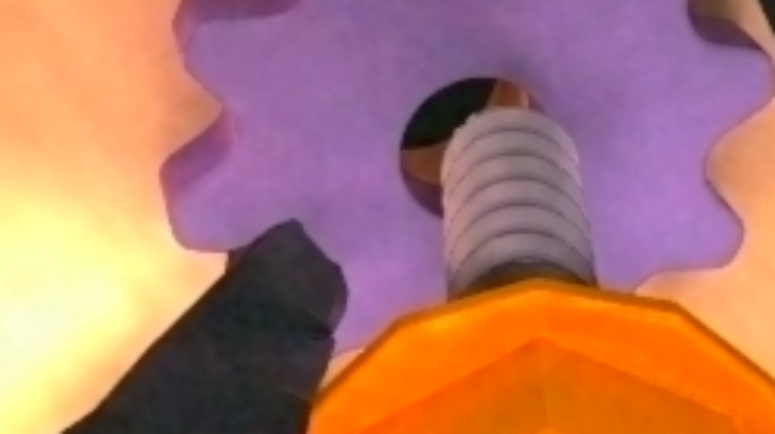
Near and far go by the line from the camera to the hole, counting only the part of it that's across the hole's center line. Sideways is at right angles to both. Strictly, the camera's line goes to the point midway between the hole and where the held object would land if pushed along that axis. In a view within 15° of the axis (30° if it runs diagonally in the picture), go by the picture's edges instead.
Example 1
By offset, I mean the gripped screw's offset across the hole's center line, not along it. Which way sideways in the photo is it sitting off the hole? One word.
right
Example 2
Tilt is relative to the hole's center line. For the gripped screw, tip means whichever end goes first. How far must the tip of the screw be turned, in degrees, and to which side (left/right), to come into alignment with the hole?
12 degrees, left
